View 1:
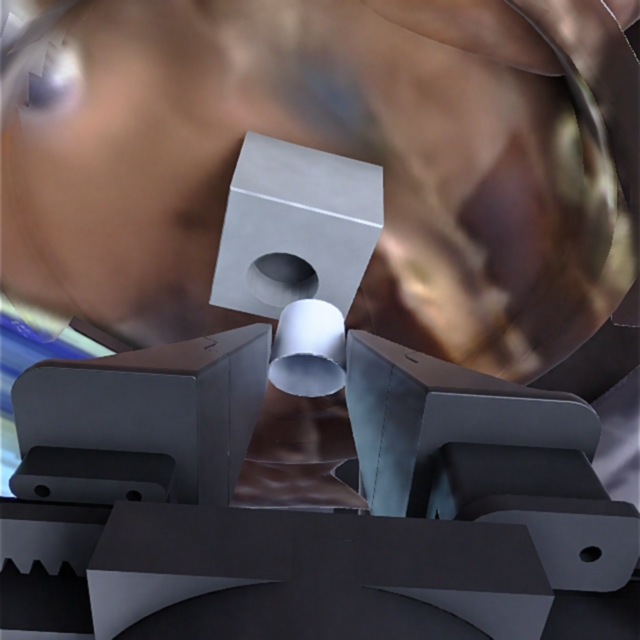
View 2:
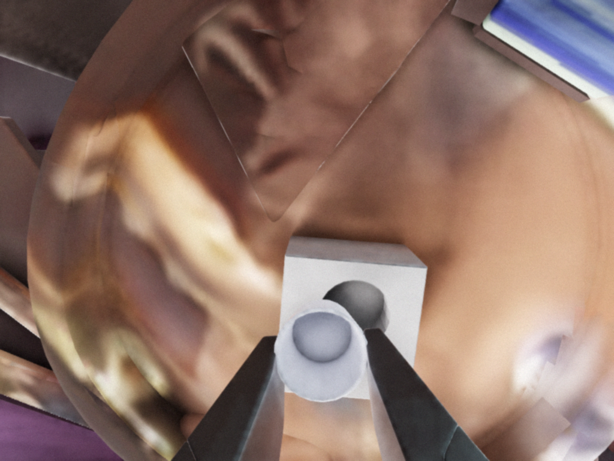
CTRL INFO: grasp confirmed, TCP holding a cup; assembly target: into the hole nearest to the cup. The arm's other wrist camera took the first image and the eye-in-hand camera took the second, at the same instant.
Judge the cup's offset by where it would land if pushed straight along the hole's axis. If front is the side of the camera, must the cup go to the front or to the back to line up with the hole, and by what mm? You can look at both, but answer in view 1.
To the front, 0.7 mm.
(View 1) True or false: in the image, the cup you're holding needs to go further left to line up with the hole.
True
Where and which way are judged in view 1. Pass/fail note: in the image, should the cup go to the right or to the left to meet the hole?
To the left
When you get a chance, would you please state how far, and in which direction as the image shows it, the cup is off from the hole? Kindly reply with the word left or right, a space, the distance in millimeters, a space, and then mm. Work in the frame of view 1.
right 10.1 mm
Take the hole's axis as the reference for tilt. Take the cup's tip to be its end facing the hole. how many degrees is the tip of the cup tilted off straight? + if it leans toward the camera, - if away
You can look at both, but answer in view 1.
+8°
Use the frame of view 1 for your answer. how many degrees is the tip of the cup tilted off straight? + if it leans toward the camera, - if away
+8°
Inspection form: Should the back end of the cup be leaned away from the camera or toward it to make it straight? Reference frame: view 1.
The back end should be leaned 8° toward the camera.
